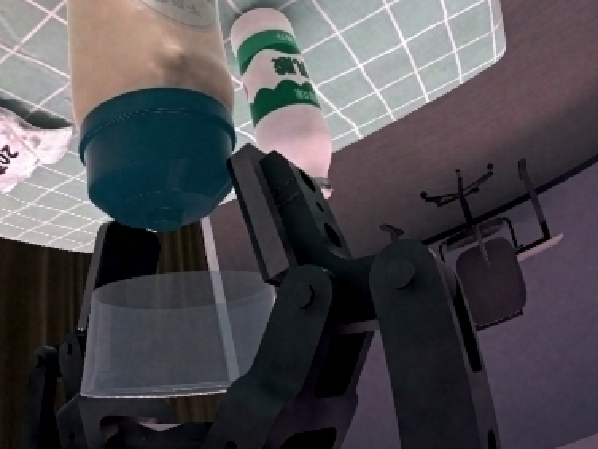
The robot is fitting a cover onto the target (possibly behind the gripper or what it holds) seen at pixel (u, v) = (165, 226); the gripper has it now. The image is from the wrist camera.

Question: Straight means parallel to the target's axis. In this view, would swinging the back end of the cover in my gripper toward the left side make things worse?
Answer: Yes

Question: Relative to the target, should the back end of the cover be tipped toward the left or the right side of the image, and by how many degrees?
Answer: Toward the right side, 2.0 degrees

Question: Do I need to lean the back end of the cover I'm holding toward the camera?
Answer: No.

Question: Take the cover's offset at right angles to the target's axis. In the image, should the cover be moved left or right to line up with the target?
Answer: Left

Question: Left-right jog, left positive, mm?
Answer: 3 mm
